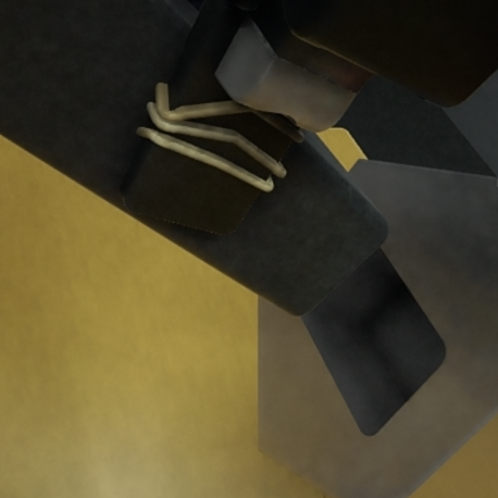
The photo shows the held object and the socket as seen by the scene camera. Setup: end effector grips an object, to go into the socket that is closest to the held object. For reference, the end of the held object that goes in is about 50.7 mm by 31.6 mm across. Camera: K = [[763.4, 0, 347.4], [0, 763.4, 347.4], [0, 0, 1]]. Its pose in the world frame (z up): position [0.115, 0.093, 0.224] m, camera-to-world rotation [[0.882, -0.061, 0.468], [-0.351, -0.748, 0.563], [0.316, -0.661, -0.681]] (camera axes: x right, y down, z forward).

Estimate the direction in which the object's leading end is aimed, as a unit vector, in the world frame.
[0.80, 0.05, -0.60]
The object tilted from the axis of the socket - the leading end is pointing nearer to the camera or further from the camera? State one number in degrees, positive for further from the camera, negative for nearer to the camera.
10
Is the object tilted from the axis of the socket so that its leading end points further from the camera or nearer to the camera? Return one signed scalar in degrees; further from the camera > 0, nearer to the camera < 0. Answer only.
10
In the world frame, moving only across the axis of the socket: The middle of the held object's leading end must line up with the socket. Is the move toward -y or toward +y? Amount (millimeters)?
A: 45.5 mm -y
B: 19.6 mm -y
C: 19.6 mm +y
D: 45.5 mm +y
B
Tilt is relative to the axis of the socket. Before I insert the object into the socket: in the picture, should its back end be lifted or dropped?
Dropped
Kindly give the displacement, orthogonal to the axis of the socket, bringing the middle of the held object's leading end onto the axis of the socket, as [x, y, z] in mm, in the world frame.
[-4.7, -19.6, -11.1]
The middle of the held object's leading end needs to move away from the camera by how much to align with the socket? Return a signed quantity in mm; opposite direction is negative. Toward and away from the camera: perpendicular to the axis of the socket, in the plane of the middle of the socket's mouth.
-10.4
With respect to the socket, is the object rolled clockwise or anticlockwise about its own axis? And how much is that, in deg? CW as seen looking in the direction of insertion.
anticlockwise, 2 deg
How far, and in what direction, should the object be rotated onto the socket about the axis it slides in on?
2 degrees clockwise
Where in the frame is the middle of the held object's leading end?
(304, 218)
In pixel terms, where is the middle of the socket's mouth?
(365, 327)
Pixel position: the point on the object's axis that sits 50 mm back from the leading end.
(167, 104)
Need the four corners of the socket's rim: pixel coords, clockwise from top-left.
(363, 221), (452, 355), (366, 443), (294, 305)
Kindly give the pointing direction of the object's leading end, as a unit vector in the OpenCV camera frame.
[0.49, 0.31, 0.81]
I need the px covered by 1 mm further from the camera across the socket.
2.7
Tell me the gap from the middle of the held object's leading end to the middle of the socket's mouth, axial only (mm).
23.3 mm
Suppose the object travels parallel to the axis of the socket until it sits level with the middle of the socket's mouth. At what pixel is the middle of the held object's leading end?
(367, 245)
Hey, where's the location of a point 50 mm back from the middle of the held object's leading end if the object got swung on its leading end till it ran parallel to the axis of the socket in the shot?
(125, 140)
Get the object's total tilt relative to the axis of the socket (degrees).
15 deg
